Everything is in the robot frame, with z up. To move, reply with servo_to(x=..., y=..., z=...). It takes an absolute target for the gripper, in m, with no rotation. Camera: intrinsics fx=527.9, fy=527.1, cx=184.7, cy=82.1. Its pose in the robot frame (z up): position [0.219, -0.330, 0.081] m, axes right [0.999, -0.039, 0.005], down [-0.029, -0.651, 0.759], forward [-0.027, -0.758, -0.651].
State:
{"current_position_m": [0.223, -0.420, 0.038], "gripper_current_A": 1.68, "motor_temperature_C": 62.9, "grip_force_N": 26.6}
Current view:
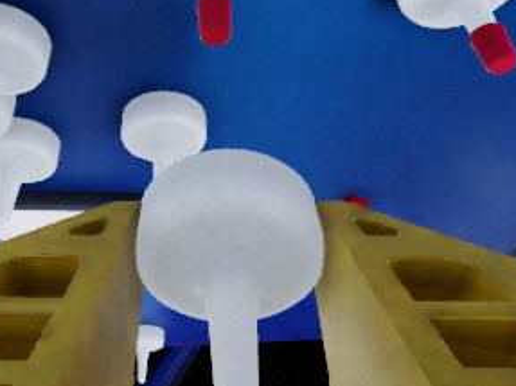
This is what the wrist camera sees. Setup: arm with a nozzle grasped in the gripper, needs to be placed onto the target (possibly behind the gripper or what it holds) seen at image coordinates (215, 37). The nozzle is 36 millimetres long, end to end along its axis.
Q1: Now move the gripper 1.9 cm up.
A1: servo_to(x=0.223, y=-0.420, z=0.057)
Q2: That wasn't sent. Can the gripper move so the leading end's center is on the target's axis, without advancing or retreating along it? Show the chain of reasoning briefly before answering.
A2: Now at [0.223, -0.420, 0.038]
Move by [0.000, 0.008, 0.000]
x: 0.223 + 0.000 = 0.223
y: -0.420 + 0.008 = -0.412
z: 0.038 + 0.000 = 0.038
So: servo_to(x=0.223, y=-0.412, z=0.038)
